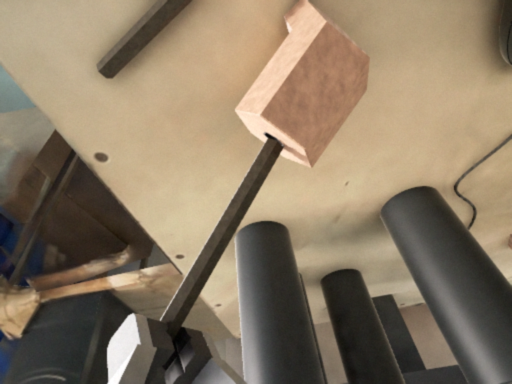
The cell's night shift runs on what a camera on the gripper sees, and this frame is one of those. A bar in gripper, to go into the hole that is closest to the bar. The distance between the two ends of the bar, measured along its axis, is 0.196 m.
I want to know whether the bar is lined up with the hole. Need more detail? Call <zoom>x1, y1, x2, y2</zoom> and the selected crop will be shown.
<zoom>220, 110, 320, 210</zoom>
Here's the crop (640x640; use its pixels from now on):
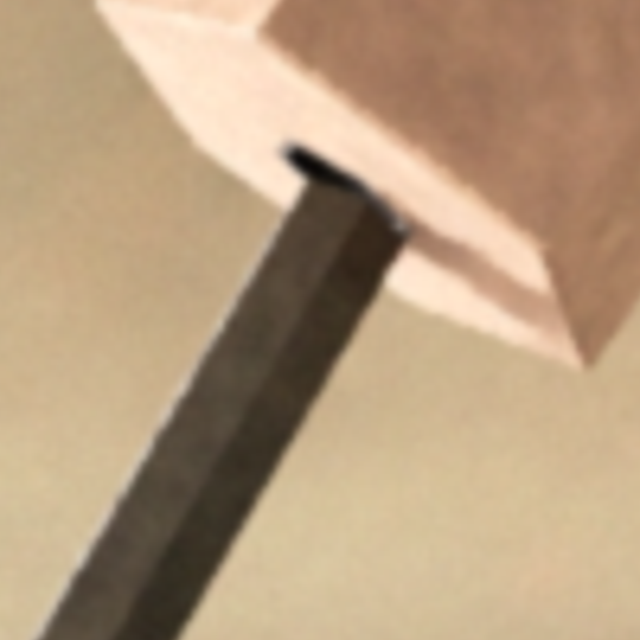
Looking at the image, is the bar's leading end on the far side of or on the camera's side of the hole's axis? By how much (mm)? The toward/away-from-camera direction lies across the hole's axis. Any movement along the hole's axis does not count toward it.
Unclear from this view: probably between 6 mm to the camera's side and 4 mm to the far side. A closer look or another angle would help.
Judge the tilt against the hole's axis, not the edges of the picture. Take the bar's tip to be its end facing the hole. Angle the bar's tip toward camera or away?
toward
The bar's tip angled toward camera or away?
away
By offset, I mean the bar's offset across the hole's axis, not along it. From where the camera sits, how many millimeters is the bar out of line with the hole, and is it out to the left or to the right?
2 mm, to the right
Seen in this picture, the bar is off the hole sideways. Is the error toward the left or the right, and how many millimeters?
Toward the right, 2 mm
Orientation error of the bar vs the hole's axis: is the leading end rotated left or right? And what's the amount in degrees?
5 degrees left
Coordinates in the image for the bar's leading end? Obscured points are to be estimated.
(350,217)
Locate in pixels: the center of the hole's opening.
(344,191)
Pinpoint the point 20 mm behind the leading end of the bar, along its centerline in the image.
(222,437)
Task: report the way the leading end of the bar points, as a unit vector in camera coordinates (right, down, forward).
[0.49, -0.85, 0.18]
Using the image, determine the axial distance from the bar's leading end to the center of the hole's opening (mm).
2
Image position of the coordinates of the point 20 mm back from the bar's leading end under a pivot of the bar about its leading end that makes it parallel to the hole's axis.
(200,429)
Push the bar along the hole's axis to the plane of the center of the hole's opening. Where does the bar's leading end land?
(364,197)
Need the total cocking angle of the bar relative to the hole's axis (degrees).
10
